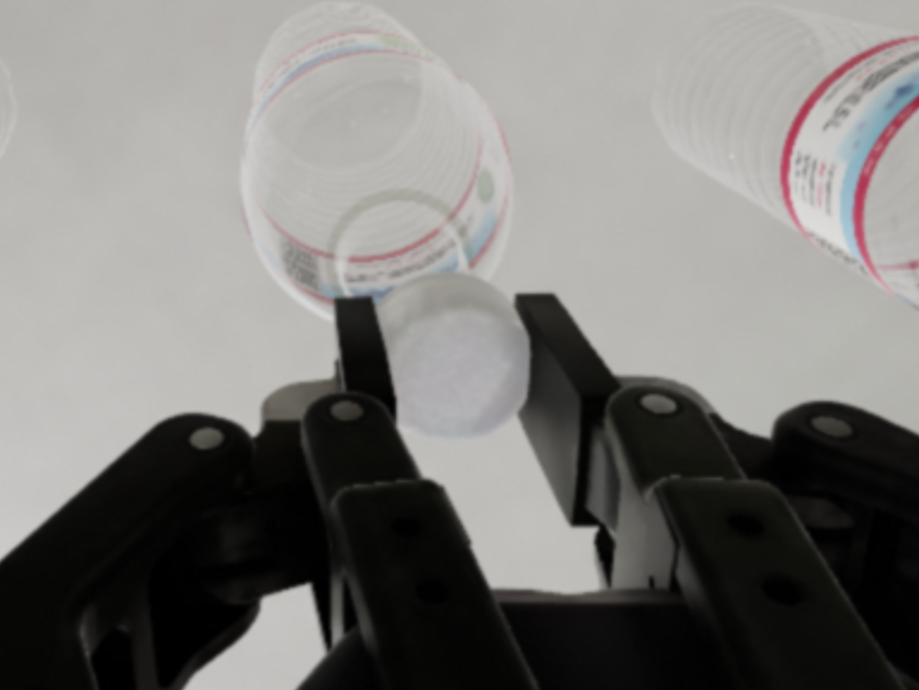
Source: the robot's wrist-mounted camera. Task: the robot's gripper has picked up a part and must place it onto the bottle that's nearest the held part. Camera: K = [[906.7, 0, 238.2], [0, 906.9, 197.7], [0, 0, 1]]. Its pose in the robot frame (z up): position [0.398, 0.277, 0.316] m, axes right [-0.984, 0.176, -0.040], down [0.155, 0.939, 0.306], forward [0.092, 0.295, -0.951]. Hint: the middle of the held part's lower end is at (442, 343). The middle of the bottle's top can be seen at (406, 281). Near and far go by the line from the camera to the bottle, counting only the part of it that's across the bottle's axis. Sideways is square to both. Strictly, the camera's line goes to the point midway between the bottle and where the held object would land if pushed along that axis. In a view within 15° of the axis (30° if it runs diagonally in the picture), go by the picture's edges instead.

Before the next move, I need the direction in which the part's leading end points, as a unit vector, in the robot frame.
[-0.01, 0.03, -1.00]
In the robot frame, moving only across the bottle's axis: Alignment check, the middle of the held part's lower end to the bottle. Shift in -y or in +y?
-y
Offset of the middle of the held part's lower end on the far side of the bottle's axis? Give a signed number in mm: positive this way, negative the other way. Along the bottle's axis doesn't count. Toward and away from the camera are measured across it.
13.0
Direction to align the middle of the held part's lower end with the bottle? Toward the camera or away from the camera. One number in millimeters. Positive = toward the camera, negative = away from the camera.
13.0
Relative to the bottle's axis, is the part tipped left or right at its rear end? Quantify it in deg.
0°
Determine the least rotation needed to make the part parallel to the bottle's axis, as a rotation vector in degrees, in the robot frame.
[-1, -1, 0]
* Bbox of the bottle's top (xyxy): [343, 223, 470, 338]
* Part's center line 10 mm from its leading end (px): (451, 369)
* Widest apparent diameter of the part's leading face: 160 px
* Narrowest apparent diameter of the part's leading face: 143 px
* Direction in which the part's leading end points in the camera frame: [0.06, -0.28, 0.96]
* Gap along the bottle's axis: 1.7 mm
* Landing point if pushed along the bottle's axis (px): (440, 339)
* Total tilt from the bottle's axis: 2°
